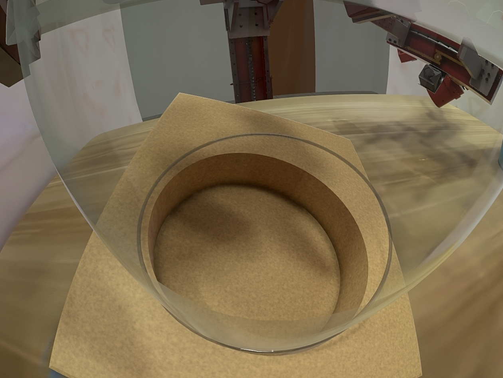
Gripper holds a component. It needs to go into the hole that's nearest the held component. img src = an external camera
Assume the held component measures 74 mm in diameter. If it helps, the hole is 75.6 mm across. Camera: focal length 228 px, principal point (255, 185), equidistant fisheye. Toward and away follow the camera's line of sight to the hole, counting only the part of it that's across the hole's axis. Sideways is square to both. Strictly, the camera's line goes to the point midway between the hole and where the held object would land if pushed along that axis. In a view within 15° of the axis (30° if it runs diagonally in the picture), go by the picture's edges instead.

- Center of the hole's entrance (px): (272, 231)
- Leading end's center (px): (268, 211)
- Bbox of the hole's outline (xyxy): [147, 152, 368, 355]
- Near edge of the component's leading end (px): (195, 333)
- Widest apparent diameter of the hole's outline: 229 px
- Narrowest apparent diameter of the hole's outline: 191 px
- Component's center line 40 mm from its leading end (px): (284, 62)
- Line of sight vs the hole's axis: 38.2°
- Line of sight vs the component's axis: 37.0°
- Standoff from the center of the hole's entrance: 10.2 mm
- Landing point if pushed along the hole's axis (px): (257, 230)

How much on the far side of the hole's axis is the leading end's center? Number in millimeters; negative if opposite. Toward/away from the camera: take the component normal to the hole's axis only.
-2.6

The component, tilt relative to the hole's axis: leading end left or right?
Right

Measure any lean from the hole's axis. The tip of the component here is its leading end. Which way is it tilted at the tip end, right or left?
right

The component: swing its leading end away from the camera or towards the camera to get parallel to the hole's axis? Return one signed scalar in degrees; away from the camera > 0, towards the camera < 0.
-7.6

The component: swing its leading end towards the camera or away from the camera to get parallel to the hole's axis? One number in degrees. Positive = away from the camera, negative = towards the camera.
-7.6
